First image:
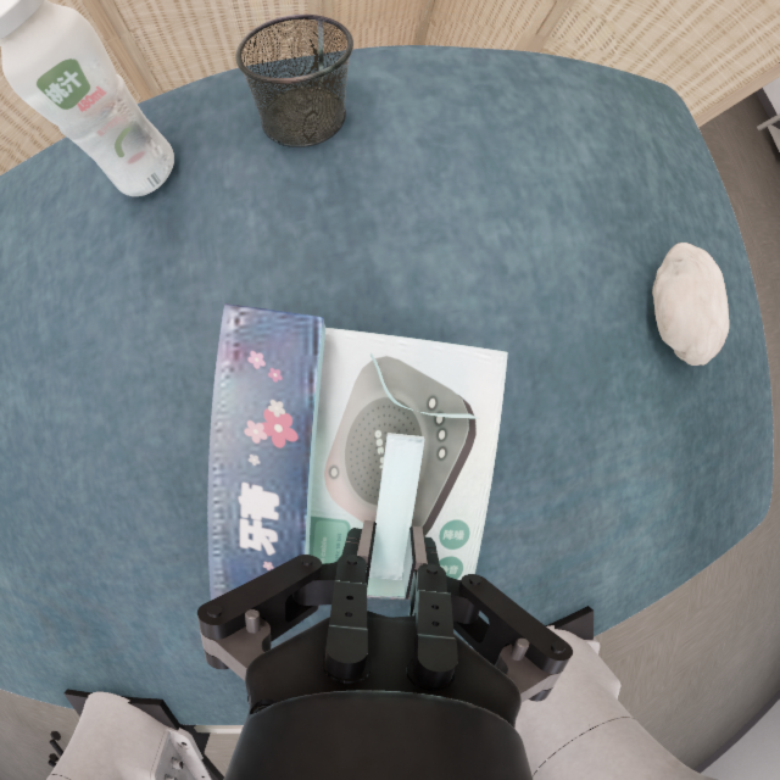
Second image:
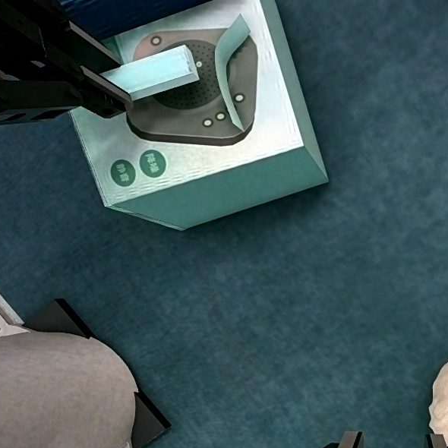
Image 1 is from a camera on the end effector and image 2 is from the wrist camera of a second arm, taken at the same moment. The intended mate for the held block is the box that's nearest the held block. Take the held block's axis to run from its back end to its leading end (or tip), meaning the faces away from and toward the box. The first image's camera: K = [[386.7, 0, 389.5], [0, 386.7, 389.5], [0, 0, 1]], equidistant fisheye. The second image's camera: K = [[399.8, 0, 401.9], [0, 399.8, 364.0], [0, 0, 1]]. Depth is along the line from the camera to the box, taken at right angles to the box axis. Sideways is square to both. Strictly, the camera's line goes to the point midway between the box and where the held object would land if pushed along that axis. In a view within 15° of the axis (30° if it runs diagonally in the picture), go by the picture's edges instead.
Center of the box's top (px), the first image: x=403, y=478
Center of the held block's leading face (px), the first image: x=395, y=508
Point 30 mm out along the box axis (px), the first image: x=413, y=492
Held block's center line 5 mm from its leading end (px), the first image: x=395, y=511
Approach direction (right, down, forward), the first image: [-0.12, -0.01, 0.99]
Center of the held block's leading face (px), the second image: x=141, y=83
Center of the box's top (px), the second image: x=176, y=99
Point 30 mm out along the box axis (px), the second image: x=150, y=78
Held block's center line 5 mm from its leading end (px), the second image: x=136, y=79
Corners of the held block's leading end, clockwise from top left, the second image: x=85, y=87, x=191, y=52, x=199, y=79, x=92, y=114
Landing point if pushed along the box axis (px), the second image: x=157, y=96
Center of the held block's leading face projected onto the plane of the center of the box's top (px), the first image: x=390, y=498

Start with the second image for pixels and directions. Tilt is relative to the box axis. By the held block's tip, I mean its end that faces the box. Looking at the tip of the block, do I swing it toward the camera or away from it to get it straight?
Away

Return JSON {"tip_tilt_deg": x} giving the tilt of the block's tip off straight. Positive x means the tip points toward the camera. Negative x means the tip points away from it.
{"tip_tilt_deg": 6.3}

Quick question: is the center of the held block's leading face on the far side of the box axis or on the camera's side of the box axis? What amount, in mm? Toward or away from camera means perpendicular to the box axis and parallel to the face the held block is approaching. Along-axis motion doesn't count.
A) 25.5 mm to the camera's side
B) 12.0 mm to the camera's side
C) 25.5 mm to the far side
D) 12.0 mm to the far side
D

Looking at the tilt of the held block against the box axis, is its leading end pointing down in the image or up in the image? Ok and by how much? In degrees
2.8° down

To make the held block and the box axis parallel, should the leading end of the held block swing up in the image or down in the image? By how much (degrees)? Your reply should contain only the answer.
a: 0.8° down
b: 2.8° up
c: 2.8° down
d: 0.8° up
b

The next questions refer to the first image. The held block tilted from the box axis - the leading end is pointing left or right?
Right

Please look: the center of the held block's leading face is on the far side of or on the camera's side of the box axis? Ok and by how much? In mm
6.9 mm to the far side
